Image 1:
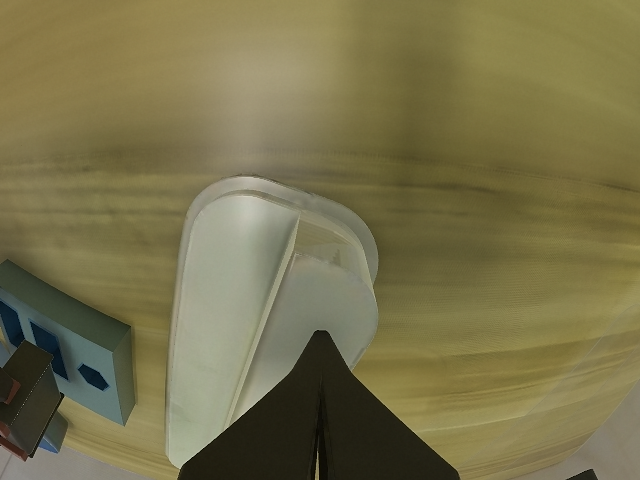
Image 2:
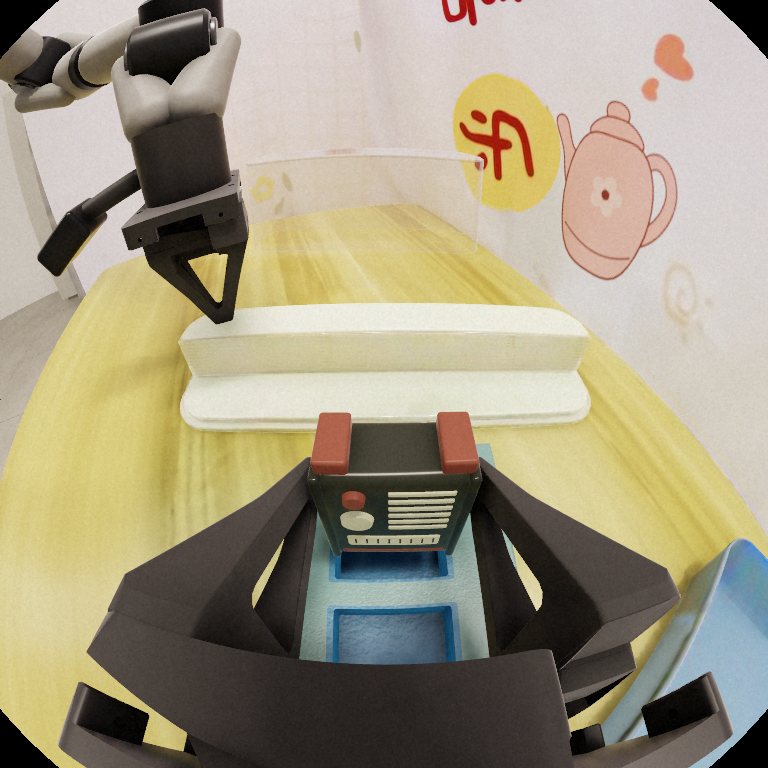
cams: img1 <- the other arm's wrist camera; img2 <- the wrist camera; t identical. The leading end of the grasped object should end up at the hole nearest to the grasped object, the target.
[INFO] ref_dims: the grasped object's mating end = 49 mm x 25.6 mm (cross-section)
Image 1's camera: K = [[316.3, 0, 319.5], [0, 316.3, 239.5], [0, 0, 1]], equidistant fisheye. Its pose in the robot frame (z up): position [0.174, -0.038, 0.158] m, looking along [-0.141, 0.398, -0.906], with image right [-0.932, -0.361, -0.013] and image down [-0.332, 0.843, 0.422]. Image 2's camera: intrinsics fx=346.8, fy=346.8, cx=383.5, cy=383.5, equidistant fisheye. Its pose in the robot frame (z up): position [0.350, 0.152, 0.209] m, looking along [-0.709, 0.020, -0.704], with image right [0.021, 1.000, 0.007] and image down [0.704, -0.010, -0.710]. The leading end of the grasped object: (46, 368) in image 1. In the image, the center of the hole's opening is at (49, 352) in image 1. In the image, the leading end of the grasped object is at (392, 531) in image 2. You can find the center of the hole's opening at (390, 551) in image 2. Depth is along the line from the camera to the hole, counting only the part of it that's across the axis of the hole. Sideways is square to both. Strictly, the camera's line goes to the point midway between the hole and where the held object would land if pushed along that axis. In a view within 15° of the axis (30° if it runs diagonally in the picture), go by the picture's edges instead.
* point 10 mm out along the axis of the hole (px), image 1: (41, 362)
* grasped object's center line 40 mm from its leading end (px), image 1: (18, 411)
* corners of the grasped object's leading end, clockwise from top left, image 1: (25, 337), (54, 353), (65, 394), (39, 380)
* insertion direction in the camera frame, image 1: [0.01, -0.42, 0.91]
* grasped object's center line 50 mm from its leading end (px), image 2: (394, 464)
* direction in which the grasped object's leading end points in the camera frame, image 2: [0.01, 0.76, 0.65]
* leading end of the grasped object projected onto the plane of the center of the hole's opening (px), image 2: (392, 541)
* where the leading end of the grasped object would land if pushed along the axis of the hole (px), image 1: (54, 356)

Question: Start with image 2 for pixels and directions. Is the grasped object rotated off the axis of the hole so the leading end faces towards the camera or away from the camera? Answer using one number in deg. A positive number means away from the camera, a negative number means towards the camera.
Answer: -4

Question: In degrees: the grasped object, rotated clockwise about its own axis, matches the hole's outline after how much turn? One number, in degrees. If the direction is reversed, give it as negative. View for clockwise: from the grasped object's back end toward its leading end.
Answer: -1

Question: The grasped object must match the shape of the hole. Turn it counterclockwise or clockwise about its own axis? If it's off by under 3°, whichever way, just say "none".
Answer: none

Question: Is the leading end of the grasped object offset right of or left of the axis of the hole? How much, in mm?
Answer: right, 0.1 mm

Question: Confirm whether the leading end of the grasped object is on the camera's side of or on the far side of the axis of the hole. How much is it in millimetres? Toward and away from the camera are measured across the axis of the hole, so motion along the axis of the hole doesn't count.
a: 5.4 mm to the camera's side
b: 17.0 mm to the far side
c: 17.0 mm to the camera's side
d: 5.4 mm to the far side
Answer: d

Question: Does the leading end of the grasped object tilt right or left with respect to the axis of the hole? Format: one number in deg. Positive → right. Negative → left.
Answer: 1

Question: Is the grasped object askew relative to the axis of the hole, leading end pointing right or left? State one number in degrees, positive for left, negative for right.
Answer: -1
